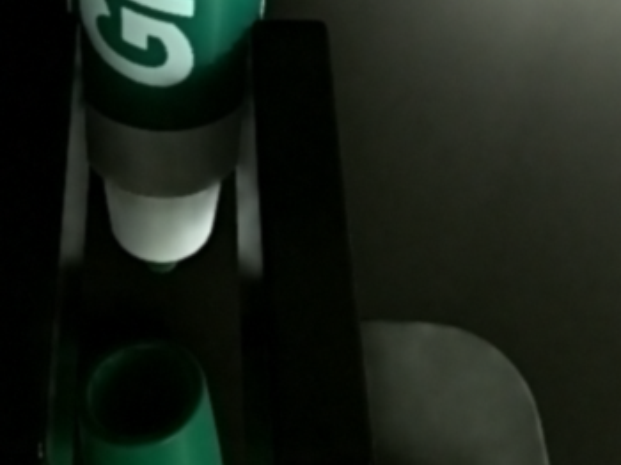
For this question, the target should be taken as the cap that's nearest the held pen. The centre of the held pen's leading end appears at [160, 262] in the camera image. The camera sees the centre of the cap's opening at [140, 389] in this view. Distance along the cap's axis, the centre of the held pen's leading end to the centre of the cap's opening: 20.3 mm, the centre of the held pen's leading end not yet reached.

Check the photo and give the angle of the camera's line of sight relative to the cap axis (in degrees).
37
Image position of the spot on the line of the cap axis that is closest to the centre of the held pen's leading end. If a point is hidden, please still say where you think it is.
[111, 278]
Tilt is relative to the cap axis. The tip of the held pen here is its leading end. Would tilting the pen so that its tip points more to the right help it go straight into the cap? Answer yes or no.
yes
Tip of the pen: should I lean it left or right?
Right.
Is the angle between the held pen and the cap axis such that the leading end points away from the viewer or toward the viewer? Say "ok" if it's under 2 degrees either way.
away
